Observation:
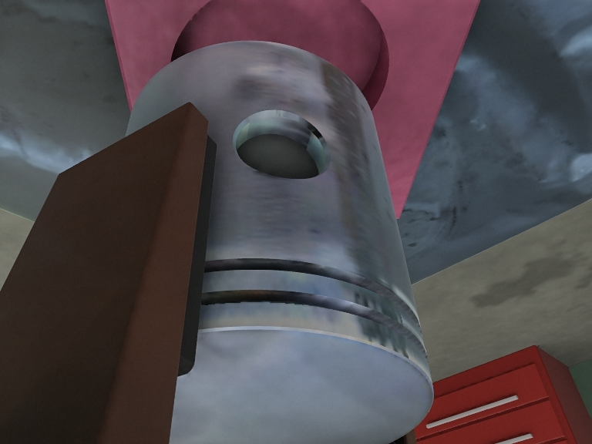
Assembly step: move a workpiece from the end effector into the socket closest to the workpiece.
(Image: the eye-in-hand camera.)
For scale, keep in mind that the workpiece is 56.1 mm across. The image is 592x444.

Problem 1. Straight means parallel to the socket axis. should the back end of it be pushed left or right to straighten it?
right
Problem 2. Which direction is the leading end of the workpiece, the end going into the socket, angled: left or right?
right
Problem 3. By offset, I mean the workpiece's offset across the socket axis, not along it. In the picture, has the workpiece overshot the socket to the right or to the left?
It has overshot to the left.
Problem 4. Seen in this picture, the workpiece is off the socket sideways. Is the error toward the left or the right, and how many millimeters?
Toward the left, 9 mm
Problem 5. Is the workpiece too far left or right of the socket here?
left
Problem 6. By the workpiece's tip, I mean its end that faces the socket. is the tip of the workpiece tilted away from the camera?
yes
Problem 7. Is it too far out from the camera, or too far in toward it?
Too far in toward the camera, 1 mm.
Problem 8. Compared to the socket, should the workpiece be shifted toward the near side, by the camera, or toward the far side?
Toward the far side, 1 mm.
